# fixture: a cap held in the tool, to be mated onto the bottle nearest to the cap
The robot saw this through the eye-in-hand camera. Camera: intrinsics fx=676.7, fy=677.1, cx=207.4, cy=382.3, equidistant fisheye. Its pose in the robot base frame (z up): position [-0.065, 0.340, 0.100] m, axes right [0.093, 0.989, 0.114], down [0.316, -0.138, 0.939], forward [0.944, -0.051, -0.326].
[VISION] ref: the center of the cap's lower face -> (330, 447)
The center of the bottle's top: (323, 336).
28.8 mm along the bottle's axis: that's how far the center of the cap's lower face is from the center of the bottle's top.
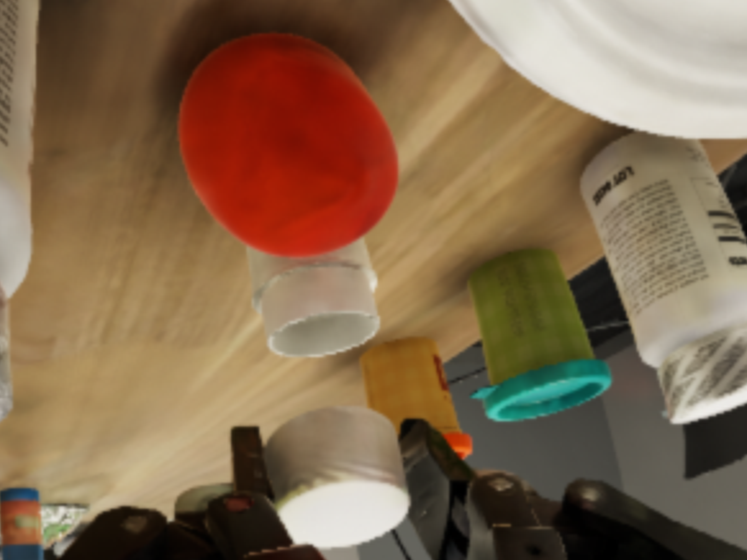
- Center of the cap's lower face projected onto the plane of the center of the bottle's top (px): (311, 338)
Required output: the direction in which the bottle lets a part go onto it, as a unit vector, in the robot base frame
[0.00, 0.00, -1.00]
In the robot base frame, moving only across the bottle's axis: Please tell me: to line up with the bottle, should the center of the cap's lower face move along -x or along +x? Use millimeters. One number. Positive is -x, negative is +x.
+0.5
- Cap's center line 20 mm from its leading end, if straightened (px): (343, 527)
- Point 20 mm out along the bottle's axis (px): (337, 410)
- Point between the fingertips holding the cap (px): (325, 453)
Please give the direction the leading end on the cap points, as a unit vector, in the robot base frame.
[0.36, 0.04, -0.93]
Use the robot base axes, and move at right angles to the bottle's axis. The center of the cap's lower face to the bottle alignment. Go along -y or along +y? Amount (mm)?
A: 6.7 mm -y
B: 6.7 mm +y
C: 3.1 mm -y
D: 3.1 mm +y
D
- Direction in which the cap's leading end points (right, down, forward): [-0.03, -0.76, 0.64]
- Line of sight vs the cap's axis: 56 deg
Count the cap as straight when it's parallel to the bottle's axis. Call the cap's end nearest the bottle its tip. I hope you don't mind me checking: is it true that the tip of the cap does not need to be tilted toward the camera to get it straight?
No
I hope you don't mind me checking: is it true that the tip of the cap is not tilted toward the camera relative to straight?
Yes
